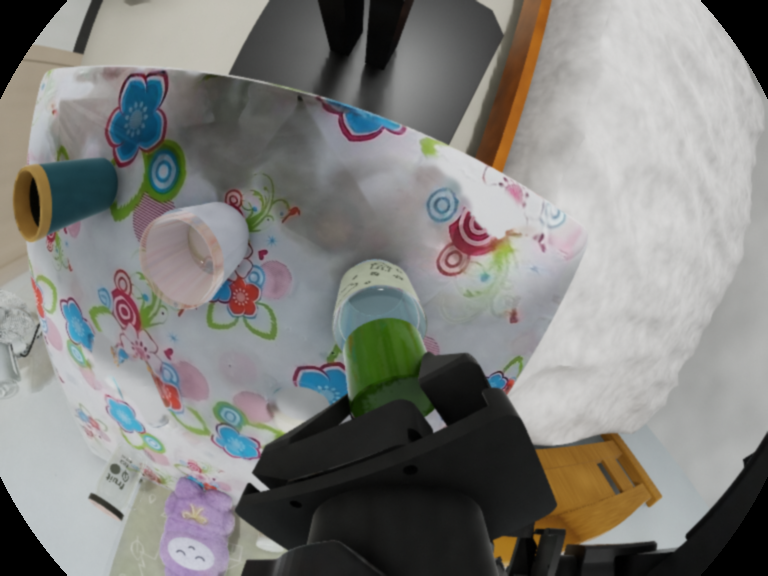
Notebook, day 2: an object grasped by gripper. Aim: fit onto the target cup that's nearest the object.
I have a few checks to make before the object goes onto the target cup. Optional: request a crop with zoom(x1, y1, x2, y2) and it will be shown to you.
zoom(310, 250, 470, 410)
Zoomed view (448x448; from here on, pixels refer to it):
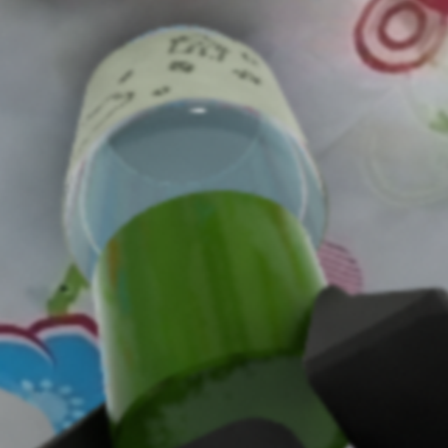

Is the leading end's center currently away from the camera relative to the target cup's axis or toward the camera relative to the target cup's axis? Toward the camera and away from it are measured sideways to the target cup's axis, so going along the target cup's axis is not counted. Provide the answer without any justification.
Away

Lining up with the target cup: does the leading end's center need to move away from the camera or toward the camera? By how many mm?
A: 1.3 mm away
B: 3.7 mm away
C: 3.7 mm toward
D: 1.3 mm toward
C

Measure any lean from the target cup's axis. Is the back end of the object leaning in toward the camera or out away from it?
away

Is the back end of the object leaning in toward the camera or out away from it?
away

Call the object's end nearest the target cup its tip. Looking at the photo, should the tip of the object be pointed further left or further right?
It should be pointed further right.

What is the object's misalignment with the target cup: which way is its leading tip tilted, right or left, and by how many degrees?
Left, 4 degrees

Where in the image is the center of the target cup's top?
(197, 228)

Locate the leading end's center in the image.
(204, 277)

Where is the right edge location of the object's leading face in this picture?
(312, 255)

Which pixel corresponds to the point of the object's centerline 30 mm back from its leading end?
(229, 376)

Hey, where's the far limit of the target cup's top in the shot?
(210, 326)

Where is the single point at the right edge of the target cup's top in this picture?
(323, 210)

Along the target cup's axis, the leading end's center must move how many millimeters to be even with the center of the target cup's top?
15.7 mm

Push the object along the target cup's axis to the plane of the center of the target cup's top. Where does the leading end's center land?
(199, 240)
